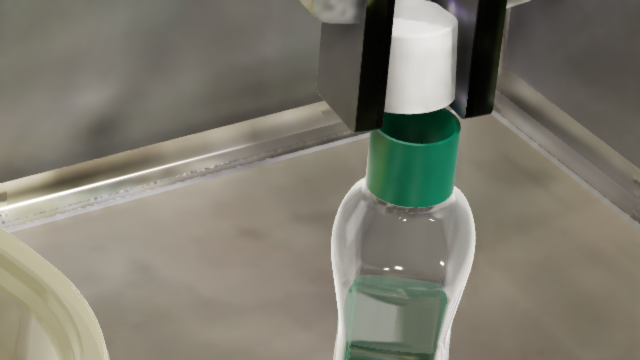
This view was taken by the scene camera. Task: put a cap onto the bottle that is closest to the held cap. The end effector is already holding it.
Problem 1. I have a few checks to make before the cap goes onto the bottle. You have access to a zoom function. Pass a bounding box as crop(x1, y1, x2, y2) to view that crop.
crop(300, 0, 500, 200)
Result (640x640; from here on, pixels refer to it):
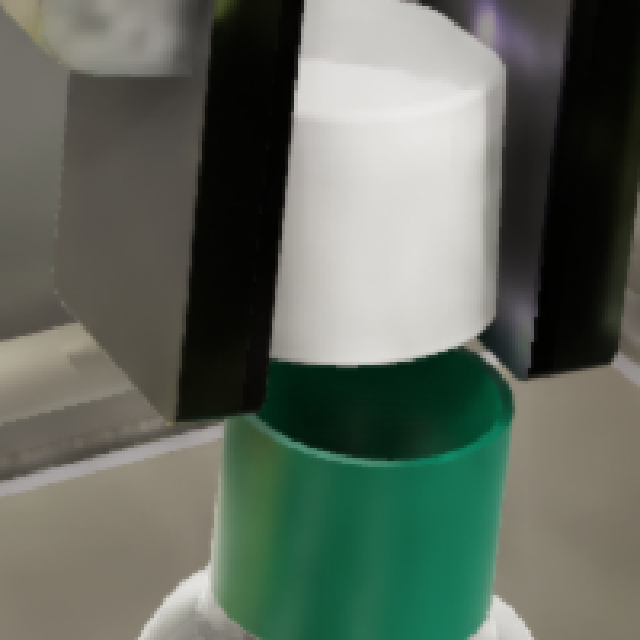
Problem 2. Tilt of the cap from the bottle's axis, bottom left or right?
right
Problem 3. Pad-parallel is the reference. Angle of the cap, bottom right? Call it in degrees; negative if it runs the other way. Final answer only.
0
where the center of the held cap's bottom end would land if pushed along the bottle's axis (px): [325, 387]
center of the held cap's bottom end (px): [334, 300]
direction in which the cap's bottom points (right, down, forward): [-0.02, 0.91, 0.42]
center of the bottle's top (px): [371, 392]
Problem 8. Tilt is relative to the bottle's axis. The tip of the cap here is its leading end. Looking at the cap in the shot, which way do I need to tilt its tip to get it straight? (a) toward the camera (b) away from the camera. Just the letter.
b
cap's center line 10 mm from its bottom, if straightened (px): [347, 175]
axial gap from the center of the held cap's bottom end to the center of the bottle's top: 7.0 mm
